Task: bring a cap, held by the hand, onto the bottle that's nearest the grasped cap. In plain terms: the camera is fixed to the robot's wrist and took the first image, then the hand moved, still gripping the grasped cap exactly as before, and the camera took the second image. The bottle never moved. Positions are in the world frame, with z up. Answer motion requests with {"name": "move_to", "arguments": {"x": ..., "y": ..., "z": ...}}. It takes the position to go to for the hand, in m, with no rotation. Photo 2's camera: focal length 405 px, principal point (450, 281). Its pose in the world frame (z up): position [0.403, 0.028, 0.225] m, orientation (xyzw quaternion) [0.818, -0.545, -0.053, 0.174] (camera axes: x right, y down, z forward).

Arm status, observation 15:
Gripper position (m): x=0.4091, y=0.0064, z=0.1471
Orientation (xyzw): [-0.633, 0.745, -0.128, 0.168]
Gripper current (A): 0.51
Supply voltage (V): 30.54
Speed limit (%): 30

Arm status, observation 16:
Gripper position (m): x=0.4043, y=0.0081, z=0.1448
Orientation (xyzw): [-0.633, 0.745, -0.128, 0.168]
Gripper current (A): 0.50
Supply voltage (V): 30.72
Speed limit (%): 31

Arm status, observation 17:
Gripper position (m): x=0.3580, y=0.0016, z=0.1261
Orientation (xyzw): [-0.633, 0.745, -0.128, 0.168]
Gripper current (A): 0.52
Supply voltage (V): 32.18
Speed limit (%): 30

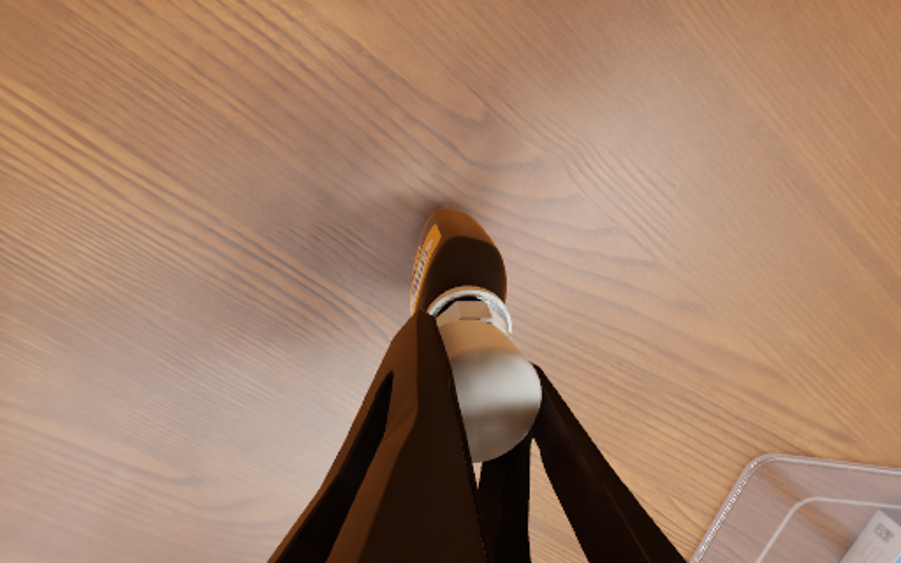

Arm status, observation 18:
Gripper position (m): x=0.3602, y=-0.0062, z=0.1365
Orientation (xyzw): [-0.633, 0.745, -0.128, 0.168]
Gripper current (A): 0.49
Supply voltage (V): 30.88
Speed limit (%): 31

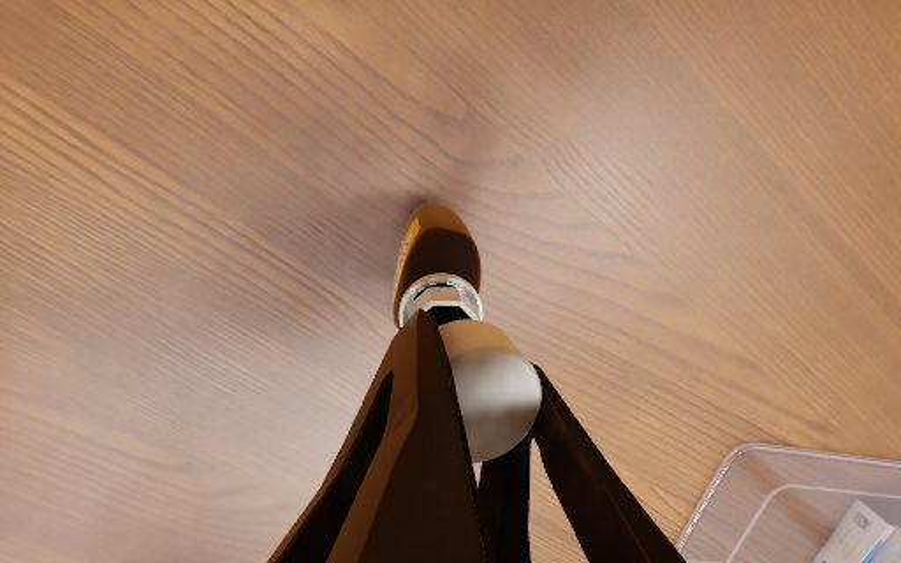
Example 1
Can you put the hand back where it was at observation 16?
{"name": "move_to", "arguments": {"x": 0.4043, "y": 0.0081, "z": 0.1448}}

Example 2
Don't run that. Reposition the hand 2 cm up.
{"name": "move_to", "arguments": {"x": 0.3602, "y": -0.0062, "z": 0.1565}}
